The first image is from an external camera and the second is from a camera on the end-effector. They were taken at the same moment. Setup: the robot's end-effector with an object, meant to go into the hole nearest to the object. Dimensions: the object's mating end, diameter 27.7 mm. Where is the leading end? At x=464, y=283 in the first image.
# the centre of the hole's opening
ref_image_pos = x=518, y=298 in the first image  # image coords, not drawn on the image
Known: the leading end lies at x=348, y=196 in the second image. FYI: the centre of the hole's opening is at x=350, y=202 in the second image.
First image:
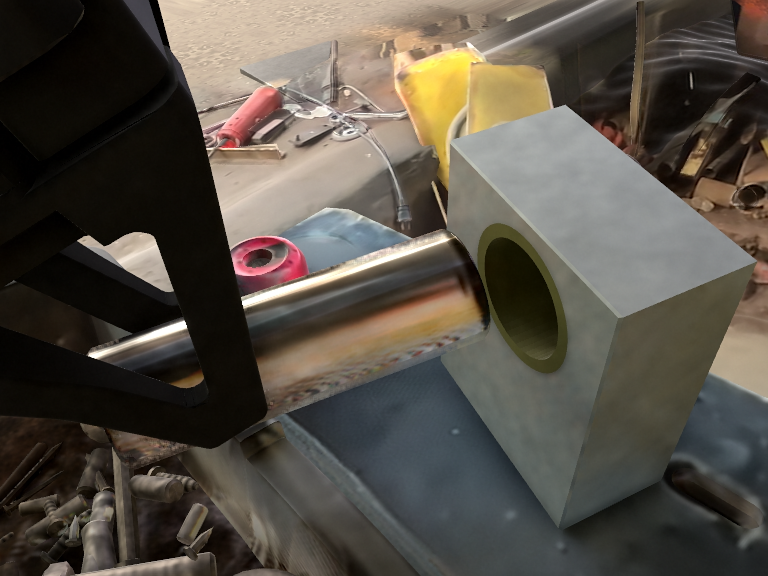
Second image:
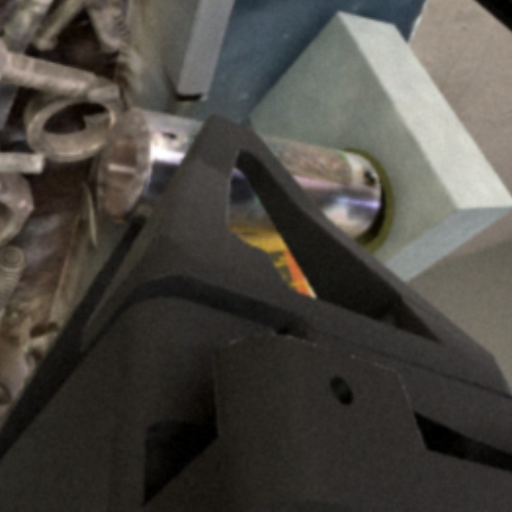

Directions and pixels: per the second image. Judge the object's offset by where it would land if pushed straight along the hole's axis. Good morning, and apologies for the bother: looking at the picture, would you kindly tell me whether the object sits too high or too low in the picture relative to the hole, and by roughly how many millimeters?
Too high, by 2.0 mm

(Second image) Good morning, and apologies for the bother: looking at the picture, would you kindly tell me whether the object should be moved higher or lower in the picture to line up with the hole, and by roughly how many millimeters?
Lower, by 2.0 mm

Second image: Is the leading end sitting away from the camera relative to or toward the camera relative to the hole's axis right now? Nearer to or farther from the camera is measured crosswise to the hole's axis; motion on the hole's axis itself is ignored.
toward

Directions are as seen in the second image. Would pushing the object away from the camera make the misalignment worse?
No

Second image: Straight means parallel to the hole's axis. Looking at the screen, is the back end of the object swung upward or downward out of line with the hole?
upward

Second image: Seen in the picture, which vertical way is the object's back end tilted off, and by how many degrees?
Up, 6°
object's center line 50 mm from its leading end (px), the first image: x=257, y=360
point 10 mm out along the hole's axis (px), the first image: x=481, y=313
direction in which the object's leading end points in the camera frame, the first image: [0.92, -0.34, 0.20]
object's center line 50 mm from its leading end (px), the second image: x=225, y=180
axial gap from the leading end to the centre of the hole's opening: 9.9 mm
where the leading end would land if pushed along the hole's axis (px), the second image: x=369, y=195
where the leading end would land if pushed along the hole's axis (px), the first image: x=500, y=269

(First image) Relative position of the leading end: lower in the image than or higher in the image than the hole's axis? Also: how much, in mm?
higher, 7.9 mm
